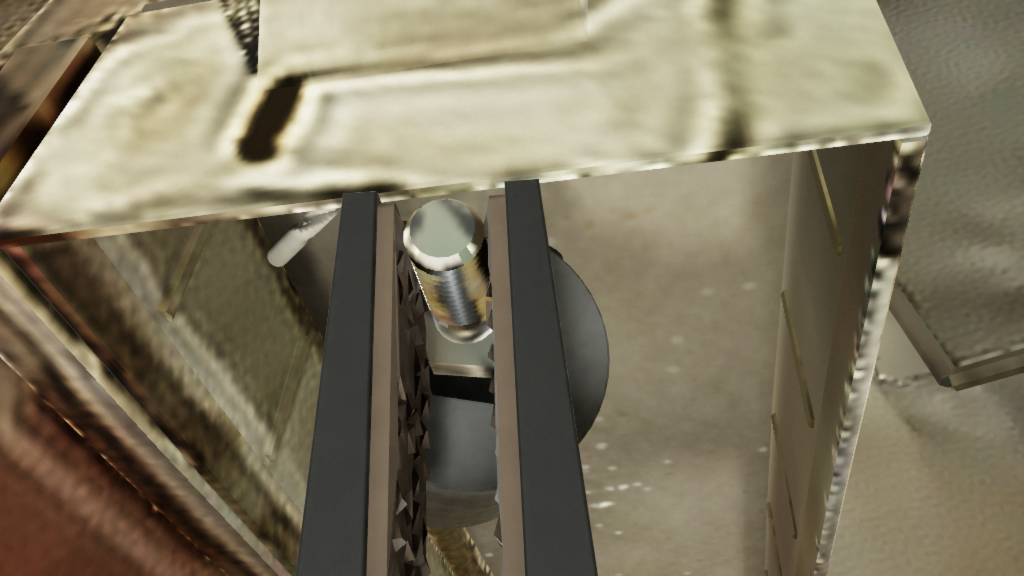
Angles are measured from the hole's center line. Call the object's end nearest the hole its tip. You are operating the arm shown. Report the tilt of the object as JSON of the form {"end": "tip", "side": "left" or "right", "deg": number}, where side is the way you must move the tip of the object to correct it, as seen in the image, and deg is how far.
{"end": "tip", "side": "left", "deg": 11.1}

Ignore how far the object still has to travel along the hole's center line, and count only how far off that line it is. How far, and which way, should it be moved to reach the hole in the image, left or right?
1.0 mm right

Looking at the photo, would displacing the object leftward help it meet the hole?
No

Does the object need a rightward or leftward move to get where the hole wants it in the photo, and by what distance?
Rightward, 1.0 mm
